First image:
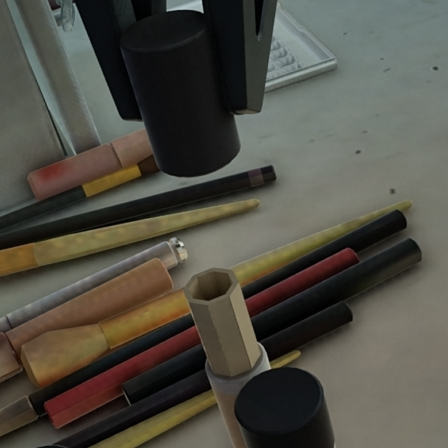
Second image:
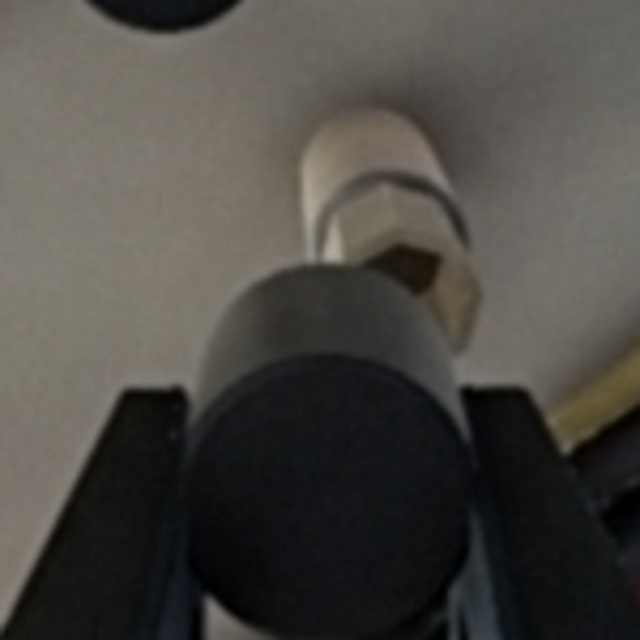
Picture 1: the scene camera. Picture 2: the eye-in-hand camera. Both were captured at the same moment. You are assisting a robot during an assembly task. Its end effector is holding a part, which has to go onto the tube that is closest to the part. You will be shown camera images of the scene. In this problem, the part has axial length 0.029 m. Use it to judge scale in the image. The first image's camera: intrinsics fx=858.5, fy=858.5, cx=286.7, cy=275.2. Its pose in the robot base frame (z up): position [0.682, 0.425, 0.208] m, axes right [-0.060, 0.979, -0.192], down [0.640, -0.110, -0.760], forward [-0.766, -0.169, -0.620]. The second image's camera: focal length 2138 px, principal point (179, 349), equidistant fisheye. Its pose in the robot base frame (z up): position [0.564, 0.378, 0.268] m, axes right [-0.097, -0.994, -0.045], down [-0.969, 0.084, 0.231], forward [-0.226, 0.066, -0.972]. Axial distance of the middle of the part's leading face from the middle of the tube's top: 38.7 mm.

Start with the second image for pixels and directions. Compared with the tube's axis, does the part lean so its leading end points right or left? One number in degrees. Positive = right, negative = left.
+1

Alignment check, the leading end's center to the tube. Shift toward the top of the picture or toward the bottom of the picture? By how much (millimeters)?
2 mm down

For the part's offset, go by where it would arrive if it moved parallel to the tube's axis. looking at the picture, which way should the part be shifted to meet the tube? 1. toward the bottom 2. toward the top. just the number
1

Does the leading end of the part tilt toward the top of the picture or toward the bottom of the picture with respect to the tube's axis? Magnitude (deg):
0°
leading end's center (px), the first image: (199, 155)
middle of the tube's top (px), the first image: (210, 285)
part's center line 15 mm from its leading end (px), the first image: (182, 92)
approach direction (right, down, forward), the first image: [0.19, 0.76, 0.62]
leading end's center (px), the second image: (326, 385)
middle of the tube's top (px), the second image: (404, 303)
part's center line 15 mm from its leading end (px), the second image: (326, 442)
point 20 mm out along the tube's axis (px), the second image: (418, 355)
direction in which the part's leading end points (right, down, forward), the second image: [0.07, -0.24, 0.97]
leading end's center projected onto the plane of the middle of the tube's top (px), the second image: (317, 279)
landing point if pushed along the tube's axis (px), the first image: (240, 290)
